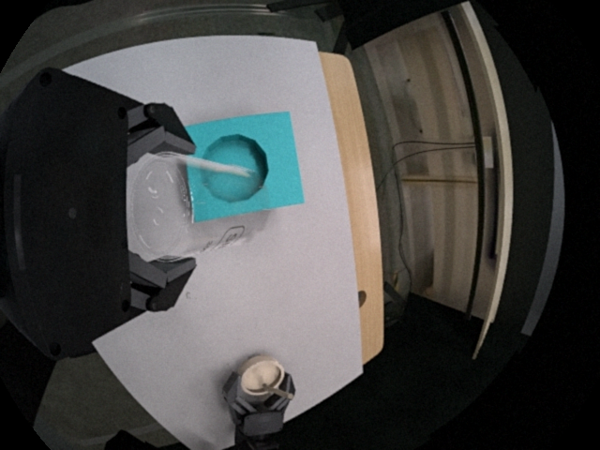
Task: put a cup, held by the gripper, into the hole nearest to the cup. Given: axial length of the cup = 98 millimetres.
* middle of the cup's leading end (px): [235, 205]
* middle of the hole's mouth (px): [233, 167]
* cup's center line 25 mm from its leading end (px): [220, 205]
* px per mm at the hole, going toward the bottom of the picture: 0.9
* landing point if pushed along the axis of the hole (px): [236, 206]
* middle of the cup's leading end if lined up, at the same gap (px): [232, 162]

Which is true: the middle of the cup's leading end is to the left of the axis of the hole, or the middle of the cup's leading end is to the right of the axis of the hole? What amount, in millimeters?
3.7 mm right

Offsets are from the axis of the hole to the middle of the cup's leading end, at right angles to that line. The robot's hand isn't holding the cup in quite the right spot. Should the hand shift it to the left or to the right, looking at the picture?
It should shift it to the left.

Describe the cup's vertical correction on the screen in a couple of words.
Move it up

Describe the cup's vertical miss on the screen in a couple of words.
Too far down

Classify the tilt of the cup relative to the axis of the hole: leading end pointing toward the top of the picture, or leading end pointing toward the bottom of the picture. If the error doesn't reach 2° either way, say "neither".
neither
